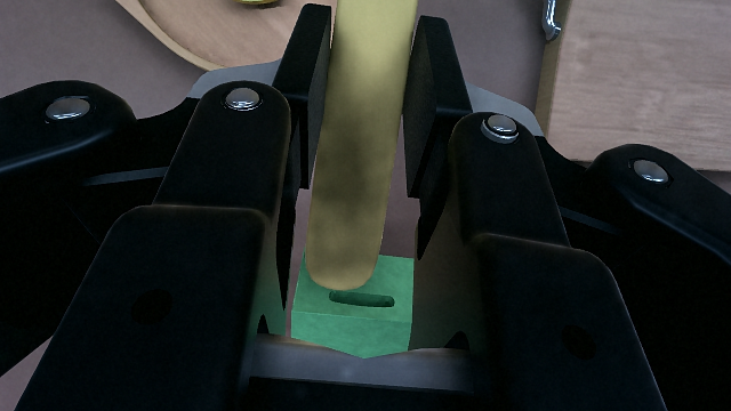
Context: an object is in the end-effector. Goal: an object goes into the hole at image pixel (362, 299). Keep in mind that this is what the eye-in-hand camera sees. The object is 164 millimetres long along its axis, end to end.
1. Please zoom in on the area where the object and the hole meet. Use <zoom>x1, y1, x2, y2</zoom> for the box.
<zoom>190, 70, 520, 400</zoom>
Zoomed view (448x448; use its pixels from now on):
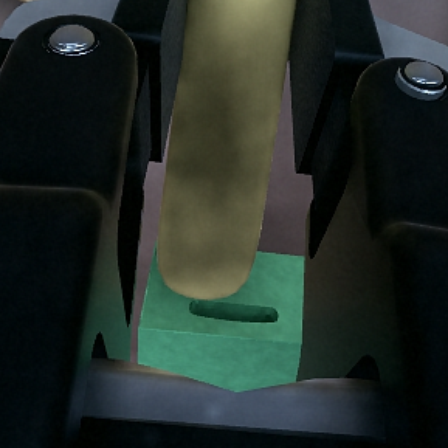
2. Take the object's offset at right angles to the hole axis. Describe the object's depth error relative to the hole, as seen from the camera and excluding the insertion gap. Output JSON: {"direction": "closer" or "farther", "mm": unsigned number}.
{"direction": "closer", "mm": 3}
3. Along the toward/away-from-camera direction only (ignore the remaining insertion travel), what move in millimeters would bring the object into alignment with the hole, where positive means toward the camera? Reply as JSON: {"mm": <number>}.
{"mm": -3}
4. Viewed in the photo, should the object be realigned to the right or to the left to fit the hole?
Right
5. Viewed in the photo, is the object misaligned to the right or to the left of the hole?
Left
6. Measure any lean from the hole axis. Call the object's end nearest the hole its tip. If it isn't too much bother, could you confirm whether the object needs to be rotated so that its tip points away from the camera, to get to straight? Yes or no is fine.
Yes
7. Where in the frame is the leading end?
(200, 296)
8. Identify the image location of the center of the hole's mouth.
(234, 312)
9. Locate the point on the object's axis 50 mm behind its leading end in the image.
(224, 131)
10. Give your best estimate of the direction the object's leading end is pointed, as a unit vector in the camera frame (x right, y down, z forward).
[-0.15, 0.81, 0.57]
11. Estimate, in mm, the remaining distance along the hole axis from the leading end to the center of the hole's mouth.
9 mm
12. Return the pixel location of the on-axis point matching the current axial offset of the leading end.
(238, 293)
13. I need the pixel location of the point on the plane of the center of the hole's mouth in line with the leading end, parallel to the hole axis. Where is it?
(197, 315)
